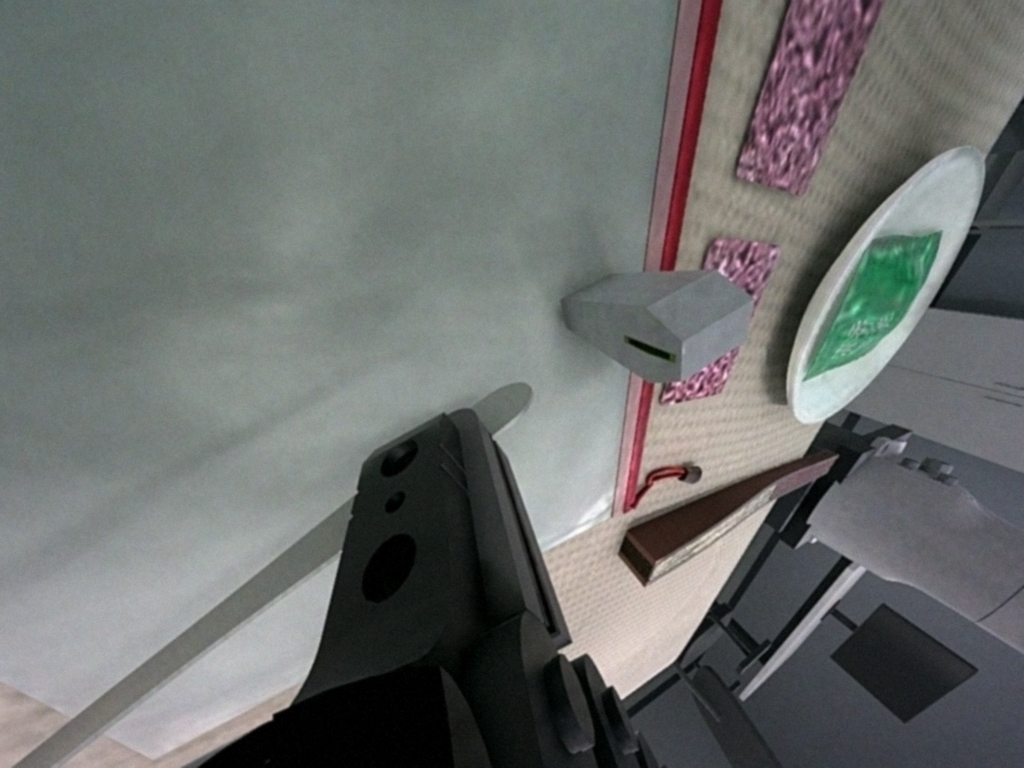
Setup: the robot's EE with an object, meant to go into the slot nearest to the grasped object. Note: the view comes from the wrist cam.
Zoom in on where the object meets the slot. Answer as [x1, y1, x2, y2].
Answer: [420, 220, 710, 510]
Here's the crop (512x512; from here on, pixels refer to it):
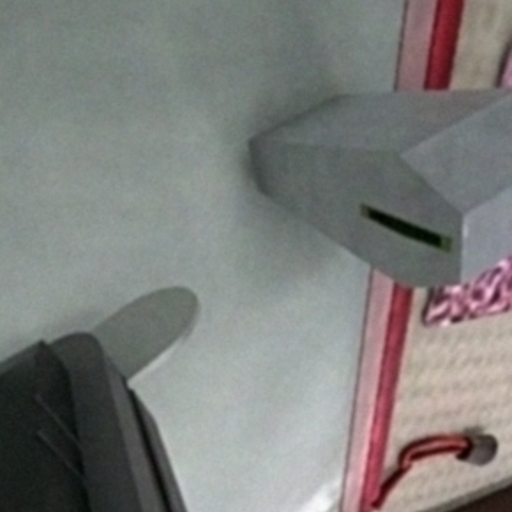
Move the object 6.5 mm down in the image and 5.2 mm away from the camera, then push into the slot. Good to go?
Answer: Not yet. Swing the object's back end 8 deg up in the image and 3 deg towards the camera, pivoting on its leading end. Then make that move, and slide it straight in.
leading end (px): [194, 294]
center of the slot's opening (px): [402, 227]
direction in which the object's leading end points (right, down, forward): [0.79, -0.59, 0.17]
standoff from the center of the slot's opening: 35.1 mm
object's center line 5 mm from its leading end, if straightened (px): [161, 312]
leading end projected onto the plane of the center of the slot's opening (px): [399, 179]
